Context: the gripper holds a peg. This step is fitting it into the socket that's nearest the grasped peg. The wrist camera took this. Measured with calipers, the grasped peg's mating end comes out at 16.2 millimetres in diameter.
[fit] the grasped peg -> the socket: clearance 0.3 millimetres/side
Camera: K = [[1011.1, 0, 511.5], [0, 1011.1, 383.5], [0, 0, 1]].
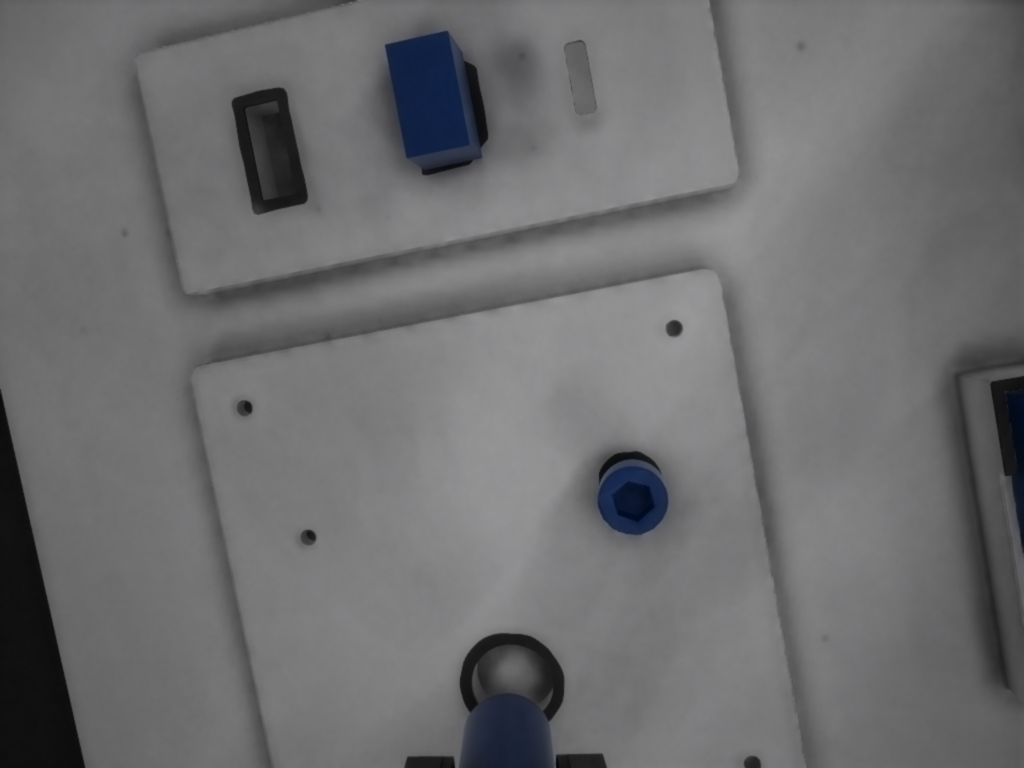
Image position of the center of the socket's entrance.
(512, 684)
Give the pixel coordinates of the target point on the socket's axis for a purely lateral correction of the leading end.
(497, 735)
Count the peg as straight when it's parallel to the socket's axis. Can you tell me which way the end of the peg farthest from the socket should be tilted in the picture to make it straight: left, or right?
Left
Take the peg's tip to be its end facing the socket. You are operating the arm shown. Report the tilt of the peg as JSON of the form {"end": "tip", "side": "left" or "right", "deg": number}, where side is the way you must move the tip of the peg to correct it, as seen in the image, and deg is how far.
{"end": "tip", "side": "right", "deg": 5}
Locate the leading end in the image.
(507, 736)
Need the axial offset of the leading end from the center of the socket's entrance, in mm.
24.7
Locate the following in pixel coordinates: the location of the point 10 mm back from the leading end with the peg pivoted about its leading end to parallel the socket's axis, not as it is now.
(500, 761)
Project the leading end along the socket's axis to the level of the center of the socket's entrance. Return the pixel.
(521, 685)
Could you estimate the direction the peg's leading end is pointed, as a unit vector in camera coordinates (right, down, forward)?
[0.00, 0.00, 1.00]
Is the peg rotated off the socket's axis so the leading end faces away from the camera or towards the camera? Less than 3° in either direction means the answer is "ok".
away
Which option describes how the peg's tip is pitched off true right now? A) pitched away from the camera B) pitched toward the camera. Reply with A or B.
A
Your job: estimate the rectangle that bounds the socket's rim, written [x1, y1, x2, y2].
[471, 645, 552, 724]
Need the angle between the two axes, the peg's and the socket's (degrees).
8
